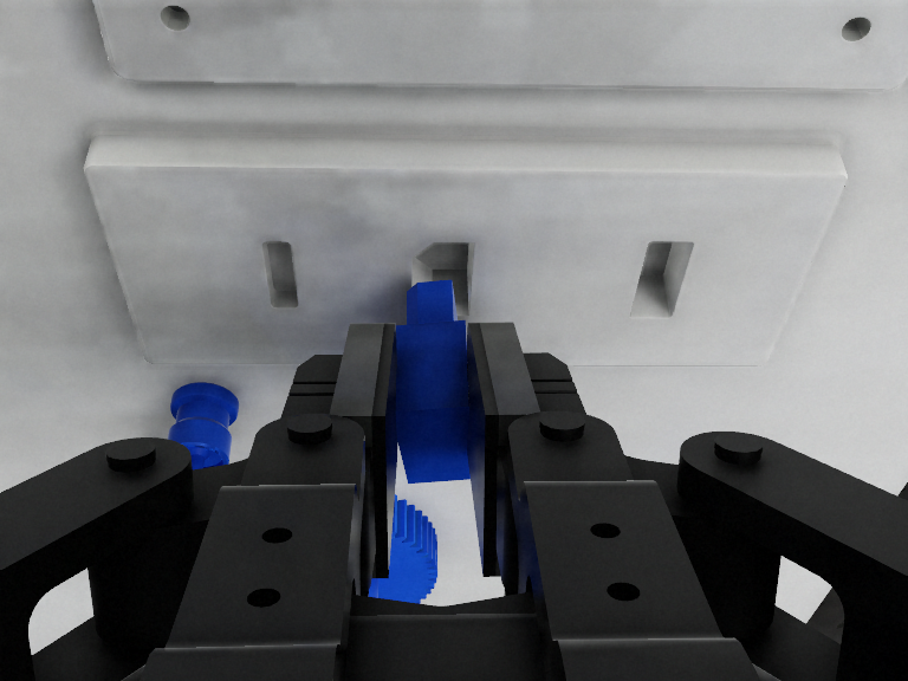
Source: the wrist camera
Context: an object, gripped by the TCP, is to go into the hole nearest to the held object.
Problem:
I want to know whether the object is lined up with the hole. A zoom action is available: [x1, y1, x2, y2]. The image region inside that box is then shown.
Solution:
[290, 170, 620, 500]
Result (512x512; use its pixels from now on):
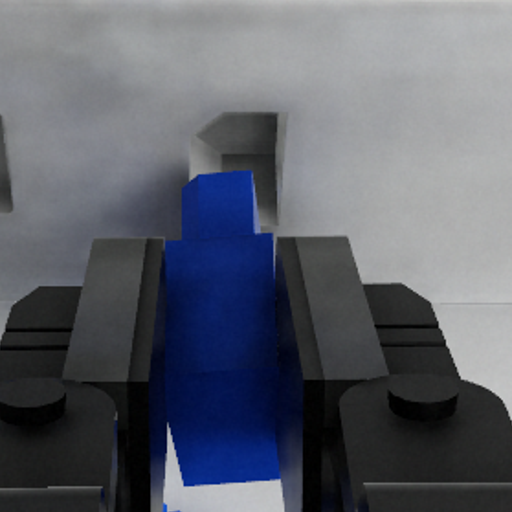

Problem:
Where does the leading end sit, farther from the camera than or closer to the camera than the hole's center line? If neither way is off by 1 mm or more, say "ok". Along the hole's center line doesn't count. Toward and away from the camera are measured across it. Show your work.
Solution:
Leading end at (223, 222), hole at (237, 172)
Gap along the axis ≈ 4.0 mm
Pushed straight in, it lands at (223, 194)
Its miss has a component of 22.0 px farther from the camera
Scale that way ≈ 5.96 px/mm
Offset = 22.0 / 5.96 = 3.7 mm
=> Farther

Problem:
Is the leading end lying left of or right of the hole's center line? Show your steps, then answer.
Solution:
Leading end at (223, 222), hole at (237, 172)
Gap along the axis ≈ 4.0 mm
Pushed straight in, it lands at (223, 194)
Its miss has a component of 13.8 px left
Scale that way ≈ 9.09 px/mm
Offset = 13.8 / 9.09 = 1.5 mm
=> Left
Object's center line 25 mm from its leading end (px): (228, 415)
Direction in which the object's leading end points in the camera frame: [-0.03, -0.79, 0.61]
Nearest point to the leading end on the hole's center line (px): (237, 200)
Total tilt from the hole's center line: 1 degree
